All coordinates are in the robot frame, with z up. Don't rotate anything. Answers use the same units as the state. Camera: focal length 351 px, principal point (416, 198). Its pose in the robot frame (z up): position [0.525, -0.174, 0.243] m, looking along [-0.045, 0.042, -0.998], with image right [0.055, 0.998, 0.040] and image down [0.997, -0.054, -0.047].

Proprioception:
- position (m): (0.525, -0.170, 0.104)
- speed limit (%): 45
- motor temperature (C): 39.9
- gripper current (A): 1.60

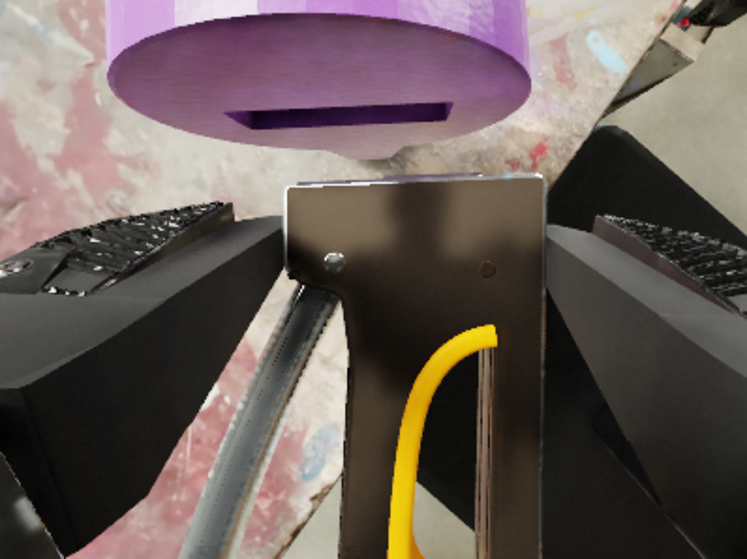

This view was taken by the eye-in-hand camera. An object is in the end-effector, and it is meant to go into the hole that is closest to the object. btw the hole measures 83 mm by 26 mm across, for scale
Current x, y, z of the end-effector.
(0.525, -0.170, 0.104)

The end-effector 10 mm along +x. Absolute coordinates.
(0.535, -0.170, 0.104)
